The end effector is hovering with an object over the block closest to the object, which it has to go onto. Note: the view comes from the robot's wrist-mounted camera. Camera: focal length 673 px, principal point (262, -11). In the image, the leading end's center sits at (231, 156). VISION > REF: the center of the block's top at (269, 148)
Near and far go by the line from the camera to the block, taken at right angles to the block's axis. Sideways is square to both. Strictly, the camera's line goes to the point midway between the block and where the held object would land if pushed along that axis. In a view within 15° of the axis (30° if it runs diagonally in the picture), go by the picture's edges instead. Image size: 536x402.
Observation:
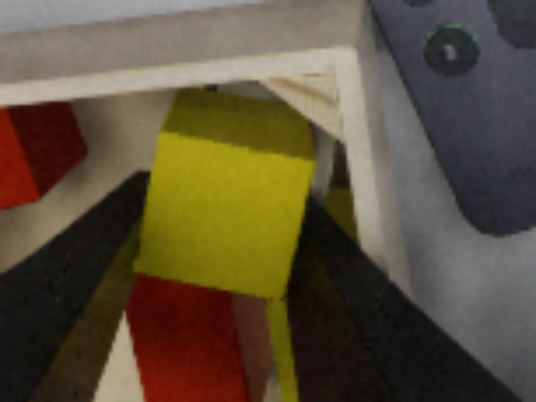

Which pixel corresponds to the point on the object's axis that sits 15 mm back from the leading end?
(227, 188)
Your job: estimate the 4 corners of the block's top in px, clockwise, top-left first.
(216, 73), (346, 103), (321, 223), (196, 191)
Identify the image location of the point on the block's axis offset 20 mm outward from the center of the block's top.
(252, 188)
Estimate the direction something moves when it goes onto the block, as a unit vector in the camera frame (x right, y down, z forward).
[0.18, -0.16, 0.97]
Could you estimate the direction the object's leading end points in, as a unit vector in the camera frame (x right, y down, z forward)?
[0.02, -0.19, 0.98]
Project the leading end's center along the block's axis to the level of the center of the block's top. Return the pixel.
(234, 150)
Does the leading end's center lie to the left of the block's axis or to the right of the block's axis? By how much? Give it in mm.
6.8 mm left
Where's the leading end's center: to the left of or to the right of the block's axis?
left
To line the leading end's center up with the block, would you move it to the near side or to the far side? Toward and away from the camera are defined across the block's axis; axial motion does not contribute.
near side
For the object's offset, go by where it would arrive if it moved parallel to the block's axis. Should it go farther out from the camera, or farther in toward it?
Farther in toward the camera, 4.4 mm.
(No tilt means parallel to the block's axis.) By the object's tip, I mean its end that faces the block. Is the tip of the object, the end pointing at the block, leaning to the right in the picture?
No
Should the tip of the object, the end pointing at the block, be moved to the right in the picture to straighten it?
Yes
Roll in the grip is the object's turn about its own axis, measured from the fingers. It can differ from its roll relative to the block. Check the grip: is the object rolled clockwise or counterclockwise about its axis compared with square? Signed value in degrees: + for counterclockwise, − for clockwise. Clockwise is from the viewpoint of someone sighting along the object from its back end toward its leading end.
-2
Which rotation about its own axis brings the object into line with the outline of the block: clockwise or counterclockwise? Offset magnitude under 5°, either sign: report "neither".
neither
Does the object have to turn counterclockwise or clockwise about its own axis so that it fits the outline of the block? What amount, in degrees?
2° counterclockwise
